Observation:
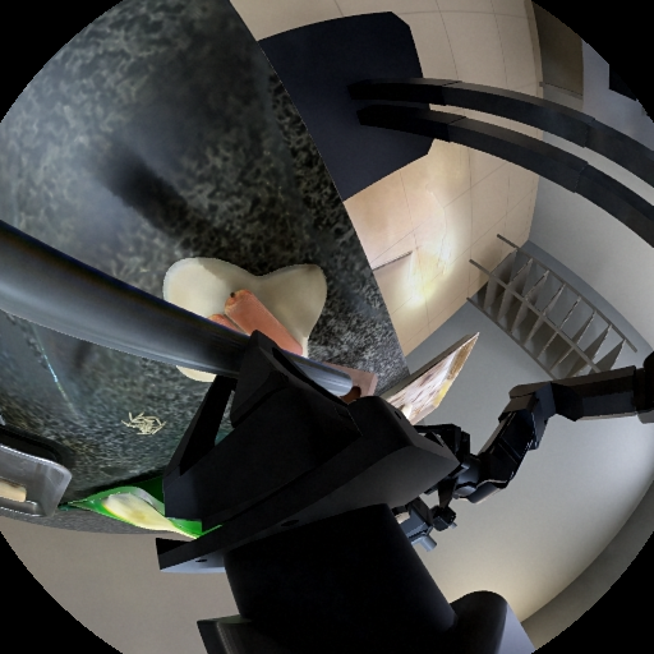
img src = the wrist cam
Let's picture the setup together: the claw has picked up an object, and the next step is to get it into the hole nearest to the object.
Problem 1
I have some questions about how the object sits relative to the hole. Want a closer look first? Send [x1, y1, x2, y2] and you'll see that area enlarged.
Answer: [280, 300, 410, 430]
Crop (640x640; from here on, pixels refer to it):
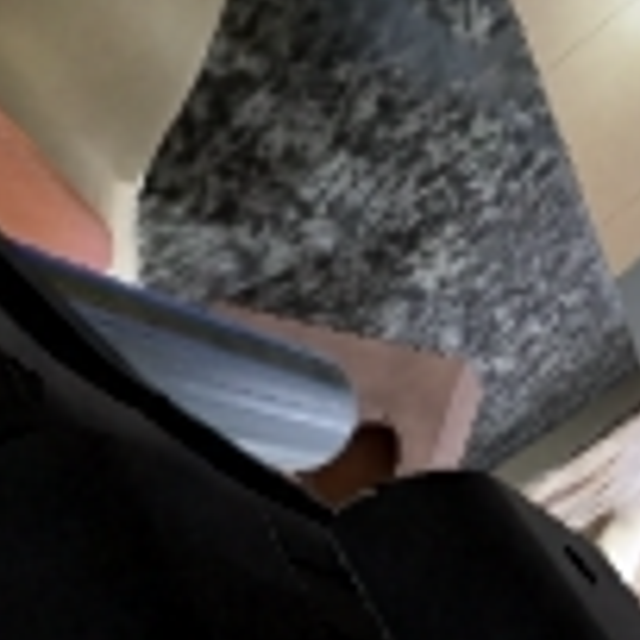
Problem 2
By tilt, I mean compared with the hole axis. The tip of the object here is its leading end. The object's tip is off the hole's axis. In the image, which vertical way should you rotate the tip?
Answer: Down
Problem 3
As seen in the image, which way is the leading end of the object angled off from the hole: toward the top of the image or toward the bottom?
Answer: top
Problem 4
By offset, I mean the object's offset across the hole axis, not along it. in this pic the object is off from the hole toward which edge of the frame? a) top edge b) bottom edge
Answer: b
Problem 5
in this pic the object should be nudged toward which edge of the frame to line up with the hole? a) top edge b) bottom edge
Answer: a
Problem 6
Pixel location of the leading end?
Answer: [302, 410]
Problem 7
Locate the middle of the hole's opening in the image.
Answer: [346, 454]
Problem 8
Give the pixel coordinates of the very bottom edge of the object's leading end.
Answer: [308, 469]
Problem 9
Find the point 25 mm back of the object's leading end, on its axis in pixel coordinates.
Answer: [250, 397]
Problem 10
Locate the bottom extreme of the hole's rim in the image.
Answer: [347, 507]
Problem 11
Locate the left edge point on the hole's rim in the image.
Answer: [292, 460]
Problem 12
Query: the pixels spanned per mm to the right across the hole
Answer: 4.3
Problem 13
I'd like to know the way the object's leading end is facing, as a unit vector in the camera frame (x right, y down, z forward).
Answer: [0.42, 0.28, 0.86]
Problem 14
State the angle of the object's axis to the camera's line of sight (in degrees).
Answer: 22
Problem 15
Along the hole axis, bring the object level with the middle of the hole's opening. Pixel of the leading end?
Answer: [356, 465]
